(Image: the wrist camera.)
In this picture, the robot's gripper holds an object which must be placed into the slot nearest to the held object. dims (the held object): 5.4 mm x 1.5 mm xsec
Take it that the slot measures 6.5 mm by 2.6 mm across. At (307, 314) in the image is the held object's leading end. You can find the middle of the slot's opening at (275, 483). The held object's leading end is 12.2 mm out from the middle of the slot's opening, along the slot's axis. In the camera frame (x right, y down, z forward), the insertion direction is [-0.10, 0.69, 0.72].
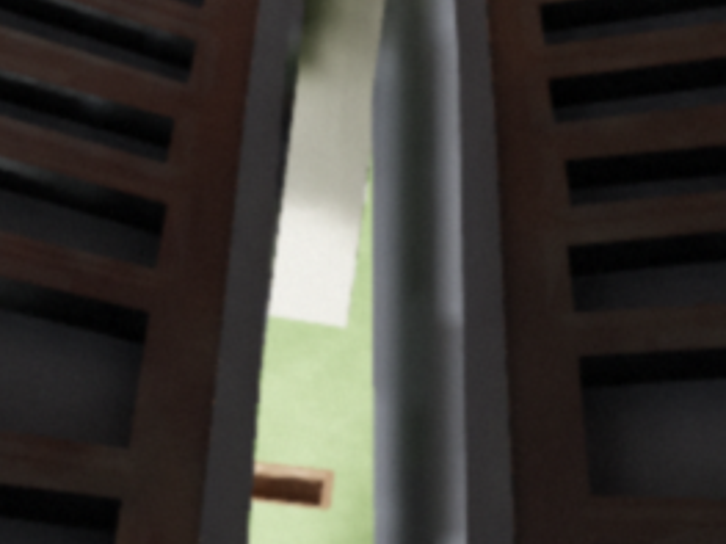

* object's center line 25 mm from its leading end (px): (342, 16)
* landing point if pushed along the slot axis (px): (295, 417)
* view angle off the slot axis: 31°
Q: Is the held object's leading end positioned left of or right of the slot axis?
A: right
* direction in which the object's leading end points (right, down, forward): [-0.10, 0.75, 0.65]
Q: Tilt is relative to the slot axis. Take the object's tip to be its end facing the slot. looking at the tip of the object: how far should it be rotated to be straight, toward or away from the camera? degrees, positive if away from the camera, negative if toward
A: +5°
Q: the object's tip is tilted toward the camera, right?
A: yes
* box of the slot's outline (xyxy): [226, 461, 325, 506]
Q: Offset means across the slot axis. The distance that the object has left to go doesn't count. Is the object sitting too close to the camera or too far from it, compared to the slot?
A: Too far
